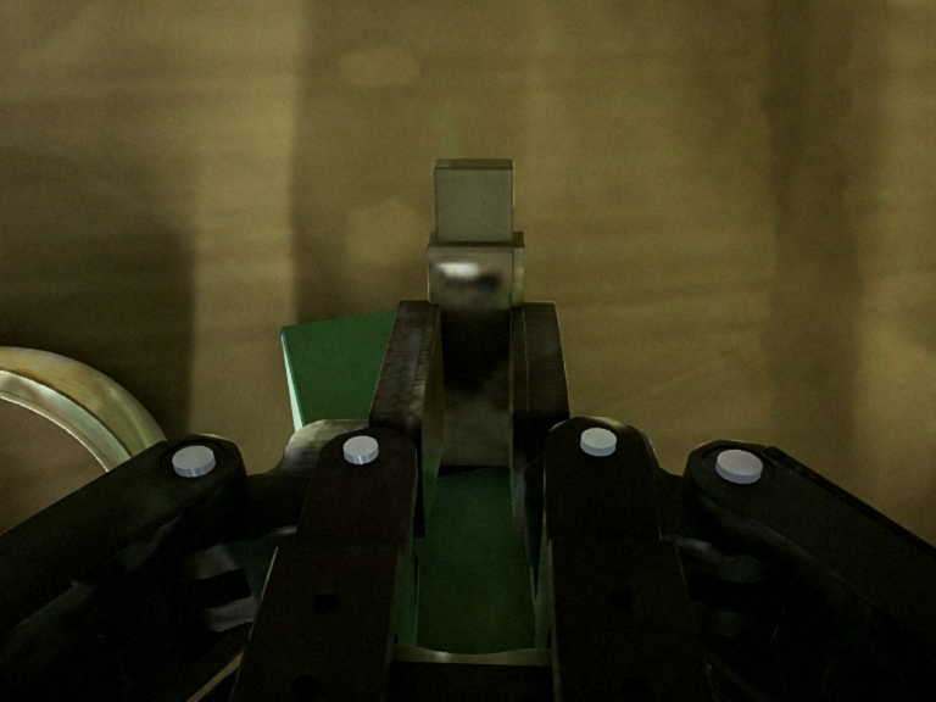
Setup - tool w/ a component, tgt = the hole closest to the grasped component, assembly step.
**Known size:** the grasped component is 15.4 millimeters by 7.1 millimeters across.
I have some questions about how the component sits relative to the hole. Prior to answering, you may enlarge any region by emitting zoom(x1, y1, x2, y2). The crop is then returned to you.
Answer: zoom(330, 130, 740, 540)
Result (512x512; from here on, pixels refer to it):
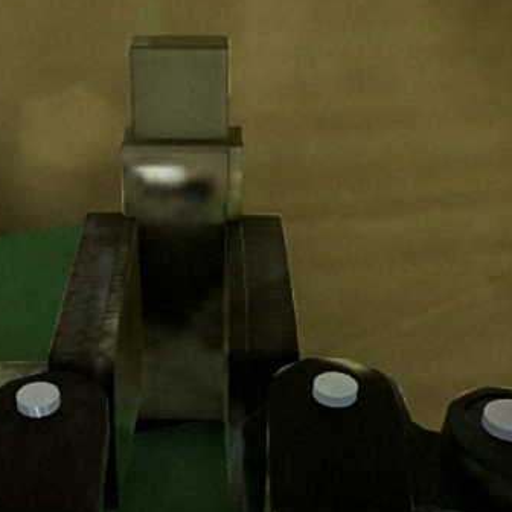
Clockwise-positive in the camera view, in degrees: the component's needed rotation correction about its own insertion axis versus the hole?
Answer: -19°
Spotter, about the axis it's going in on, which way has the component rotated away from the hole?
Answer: Clockwise
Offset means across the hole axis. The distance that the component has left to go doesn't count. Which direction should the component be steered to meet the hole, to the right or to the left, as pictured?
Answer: It should be steered to the left.
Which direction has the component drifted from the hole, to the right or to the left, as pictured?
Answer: It has drifted to the right.
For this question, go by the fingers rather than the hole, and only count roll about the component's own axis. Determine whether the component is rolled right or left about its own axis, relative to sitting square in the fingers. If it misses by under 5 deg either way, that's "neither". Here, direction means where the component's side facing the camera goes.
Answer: neither
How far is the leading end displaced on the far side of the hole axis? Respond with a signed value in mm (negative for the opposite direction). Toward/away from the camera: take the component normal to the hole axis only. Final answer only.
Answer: -1
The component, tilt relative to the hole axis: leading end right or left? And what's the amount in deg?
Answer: 0 deg
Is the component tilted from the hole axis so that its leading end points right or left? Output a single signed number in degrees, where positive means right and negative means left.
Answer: 0
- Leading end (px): [184, 407]
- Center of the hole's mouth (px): [172, 408]
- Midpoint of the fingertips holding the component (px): [183, 267]
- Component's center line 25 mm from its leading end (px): [183, 262]
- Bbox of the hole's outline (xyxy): [111, 382, 234, 436]
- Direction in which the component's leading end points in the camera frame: [0.01, 0.85, 0.52]
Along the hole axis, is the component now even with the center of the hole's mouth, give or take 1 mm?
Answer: Yes
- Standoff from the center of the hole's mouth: 0 mm
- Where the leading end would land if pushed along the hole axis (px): [184, 410]
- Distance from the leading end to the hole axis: 2 mm
